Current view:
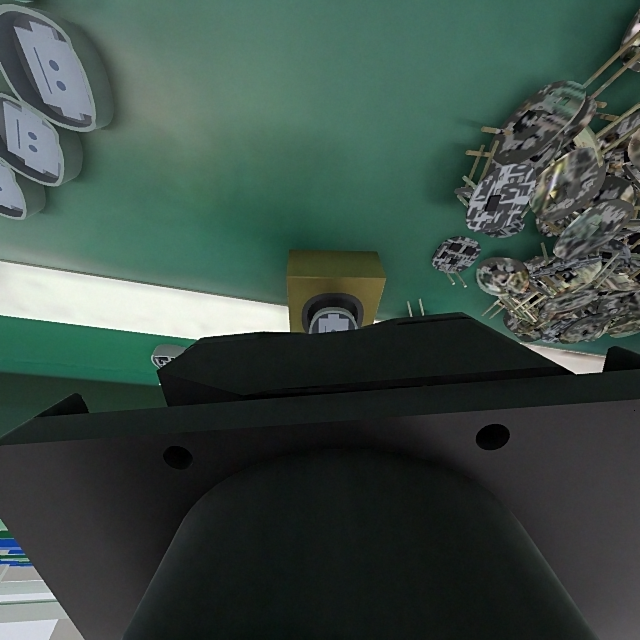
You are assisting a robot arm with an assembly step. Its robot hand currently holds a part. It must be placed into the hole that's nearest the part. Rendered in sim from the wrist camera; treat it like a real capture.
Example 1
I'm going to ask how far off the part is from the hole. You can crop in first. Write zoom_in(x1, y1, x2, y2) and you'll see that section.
zoom_in(300, 270, 400, 370)
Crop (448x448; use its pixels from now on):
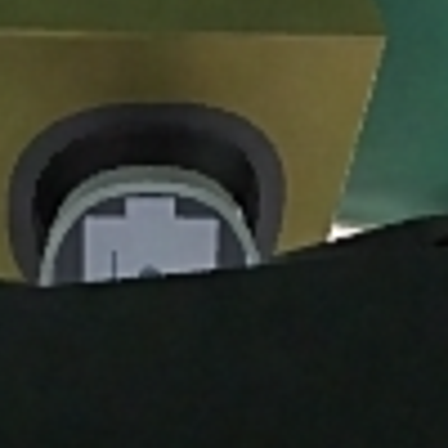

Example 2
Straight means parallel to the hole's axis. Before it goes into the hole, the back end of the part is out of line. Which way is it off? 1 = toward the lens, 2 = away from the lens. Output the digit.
1

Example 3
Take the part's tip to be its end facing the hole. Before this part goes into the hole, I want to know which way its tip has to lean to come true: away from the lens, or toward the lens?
Toward the lens

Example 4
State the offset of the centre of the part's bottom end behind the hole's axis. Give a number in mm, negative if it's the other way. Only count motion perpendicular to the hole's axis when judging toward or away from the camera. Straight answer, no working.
0

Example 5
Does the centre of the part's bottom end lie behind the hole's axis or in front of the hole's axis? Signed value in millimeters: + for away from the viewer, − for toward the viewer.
0

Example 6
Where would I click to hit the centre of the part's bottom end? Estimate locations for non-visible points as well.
[149, 280]

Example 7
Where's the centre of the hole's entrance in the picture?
[145, 221]

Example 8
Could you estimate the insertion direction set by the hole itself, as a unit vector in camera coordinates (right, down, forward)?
[-0.03, -0.72, 0.69]

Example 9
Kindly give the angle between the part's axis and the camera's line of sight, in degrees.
17°

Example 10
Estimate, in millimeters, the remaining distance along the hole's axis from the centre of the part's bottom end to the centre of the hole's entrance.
10 mm

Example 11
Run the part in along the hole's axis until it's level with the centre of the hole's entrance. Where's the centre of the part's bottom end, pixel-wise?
[144, 223]

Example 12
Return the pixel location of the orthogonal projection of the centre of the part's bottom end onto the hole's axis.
[150, 278]

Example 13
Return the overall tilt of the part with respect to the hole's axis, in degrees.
32°

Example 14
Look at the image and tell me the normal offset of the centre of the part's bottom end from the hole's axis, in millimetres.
0 mm
